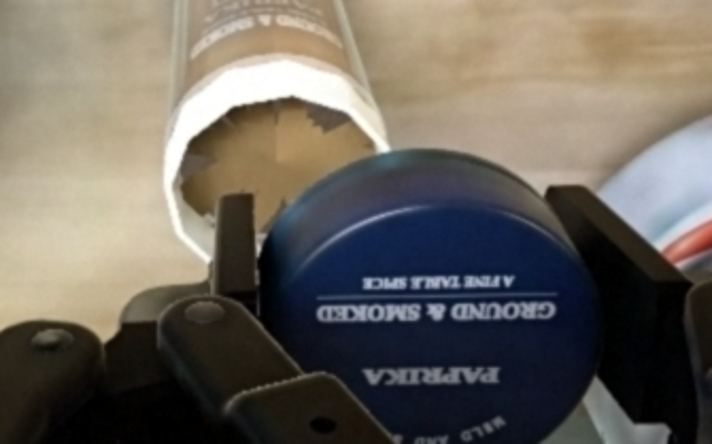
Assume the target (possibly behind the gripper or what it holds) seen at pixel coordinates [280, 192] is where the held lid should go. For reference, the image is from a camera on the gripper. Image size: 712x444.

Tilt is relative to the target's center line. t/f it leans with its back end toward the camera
true
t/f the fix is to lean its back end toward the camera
false
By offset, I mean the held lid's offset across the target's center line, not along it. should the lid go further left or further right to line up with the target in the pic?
further left
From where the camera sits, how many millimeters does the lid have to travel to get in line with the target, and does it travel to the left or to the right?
18.5 mm, to the left
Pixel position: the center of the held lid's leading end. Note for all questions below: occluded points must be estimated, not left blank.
[410, 291]
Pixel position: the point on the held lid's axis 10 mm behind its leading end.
[423, 328]
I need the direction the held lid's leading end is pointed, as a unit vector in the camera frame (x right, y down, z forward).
[0.02, -0.37, 0.93]
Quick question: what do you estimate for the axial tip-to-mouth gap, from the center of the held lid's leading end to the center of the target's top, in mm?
34.9
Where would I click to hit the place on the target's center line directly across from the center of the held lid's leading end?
[298, 309]
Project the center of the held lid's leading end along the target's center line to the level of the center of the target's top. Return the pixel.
[374, 176]
